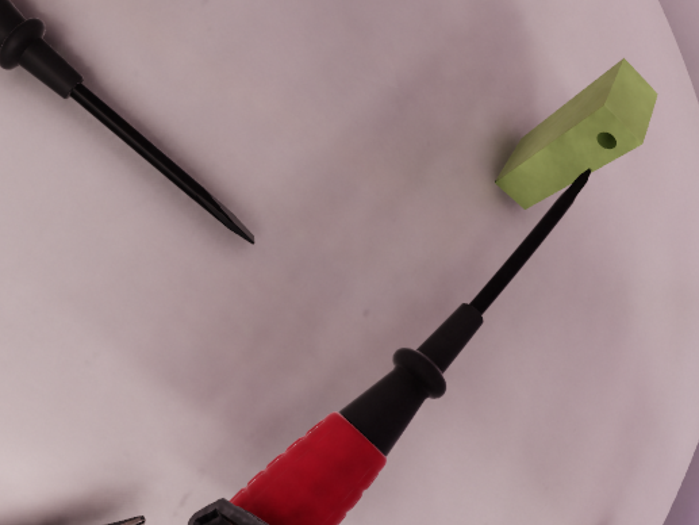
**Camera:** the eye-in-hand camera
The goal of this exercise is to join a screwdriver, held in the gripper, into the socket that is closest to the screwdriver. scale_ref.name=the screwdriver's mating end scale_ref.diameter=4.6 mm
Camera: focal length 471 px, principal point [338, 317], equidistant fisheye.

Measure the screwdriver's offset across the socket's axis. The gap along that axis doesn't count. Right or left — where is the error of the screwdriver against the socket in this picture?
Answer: Left
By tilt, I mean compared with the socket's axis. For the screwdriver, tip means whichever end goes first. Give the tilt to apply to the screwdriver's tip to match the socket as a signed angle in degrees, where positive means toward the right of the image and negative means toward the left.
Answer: -9°
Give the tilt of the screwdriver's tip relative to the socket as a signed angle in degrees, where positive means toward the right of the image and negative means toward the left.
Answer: +9°
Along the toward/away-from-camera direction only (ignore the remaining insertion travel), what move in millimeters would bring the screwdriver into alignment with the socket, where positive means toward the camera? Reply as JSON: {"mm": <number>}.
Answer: {"mm": 4.0}
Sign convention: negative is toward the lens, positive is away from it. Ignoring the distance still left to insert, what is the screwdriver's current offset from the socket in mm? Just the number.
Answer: 4.0
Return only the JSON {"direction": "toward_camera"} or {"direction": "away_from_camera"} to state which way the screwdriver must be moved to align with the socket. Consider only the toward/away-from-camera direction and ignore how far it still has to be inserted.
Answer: {"direction": "toward_camera"}
